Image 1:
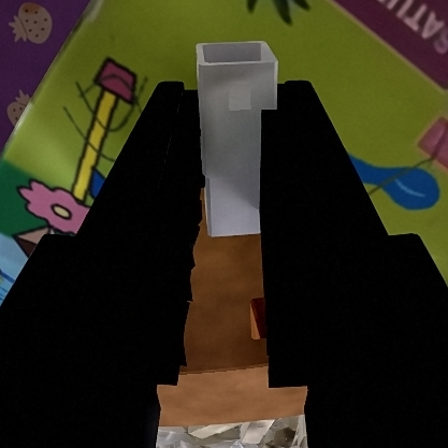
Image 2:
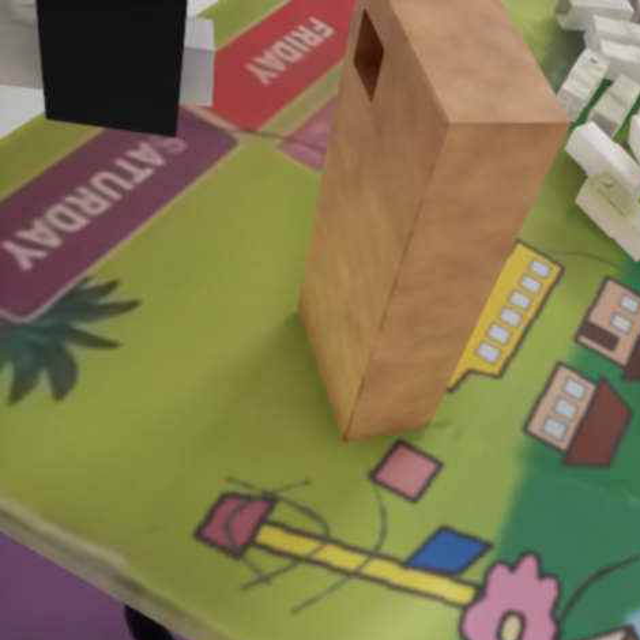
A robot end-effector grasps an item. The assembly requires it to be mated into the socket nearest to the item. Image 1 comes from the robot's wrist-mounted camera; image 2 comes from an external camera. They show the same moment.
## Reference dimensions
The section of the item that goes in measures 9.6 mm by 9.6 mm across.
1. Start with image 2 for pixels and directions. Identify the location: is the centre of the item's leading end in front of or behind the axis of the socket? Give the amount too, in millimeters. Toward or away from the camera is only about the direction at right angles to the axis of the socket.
2.7 mm in front
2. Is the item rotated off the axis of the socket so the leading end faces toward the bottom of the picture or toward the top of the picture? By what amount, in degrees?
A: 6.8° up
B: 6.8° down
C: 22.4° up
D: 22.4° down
B
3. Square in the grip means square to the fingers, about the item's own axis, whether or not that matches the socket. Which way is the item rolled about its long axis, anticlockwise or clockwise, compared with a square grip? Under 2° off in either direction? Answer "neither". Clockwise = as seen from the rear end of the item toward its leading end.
anticlockwise
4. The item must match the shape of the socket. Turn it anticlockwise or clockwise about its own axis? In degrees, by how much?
5.8° clockwise
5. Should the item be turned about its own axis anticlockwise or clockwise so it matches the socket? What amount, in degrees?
5.8° clockwise
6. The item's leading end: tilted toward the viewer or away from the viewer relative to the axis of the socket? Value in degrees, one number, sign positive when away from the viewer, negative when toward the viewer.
-8.4
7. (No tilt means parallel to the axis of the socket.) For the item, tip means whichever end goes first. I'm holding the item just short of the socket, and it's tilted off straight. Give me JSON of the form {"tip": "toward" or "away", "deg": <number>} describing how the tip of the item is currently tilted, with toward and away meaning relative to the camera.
{"tip": "toward", "deg": 8.4}
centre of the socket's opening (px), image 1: [279, 314]
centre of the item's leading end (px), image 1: [235, 217]
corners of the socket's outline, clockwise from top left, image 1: [249, 299], [304, 290], [311, 330], [251, 339]
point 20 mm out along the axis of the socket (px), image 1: [260, 233]
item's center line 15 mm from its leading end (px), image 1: [235, 129]
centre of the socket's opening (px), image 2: [368, 56]
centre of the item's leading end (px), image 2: [212, 63]
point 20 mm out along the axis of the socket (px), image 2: [237, 52]
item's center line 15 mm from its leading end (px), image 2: [93, 46]
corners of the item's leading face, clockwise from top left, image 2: [212, 18], [214, 52], [212, 109], [210, 74]
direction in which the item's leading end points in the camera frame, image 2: [0.92, 0.00, 0.39]
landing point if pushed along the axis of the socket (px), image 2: [374, 67]
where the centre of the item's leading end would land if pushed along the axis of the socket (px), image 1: [261, 318]
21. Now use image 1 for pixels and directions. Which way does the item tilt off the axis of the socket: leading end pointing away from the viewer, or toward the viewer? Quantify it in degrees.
1.5° away
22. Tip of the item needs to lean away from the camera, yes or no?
No
